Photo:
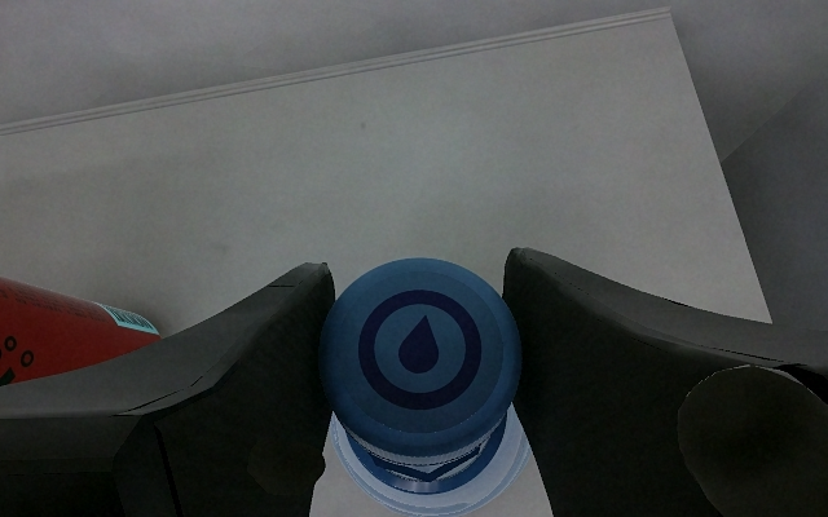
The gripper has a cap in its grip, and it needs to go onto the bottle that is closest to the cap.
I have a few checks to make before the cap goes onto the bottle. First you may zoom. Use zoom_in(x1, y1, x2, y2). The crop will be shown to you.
zoom_in(170, 97, 590, 517)
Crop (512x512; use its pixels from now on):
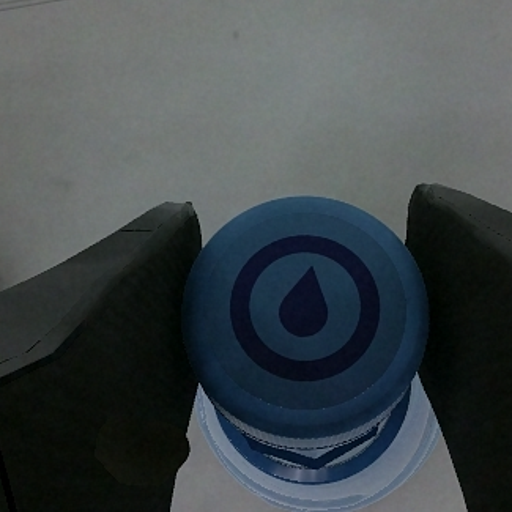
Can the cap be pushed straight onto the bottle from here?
Not yet. Tilt the cap's rear end 4° left and 10° down in the image, pivoting on its leading end. Shift the cap 6.1 mm down in the image. Then guide it straight on.
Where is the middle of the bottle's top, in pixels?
[305, 376]
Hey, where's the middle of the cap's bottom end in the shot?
[304, 331]
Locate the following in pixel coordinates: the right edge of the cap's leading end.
[417, 332]
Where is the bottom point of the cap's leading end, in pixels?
[305, 451]
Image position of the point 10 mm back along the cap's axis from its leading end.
[304, 312]
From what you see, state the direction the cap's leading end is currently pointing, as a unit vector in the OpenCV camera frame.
[0.01, 0.43, 0.90]
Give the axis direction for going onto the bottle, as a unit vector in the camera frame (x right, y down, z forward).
[0.07, 0.26, 0.96]
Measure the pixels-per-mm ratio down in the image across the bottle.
7.1
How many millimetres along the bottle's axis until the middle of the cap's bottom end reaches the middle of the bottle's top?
Unclear when looking along the axis: roughly 1 to 12 mm. A look from the side would help.
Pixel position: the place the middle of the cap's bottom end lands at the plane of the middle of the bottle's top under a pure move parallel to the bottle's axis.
[307, 334]
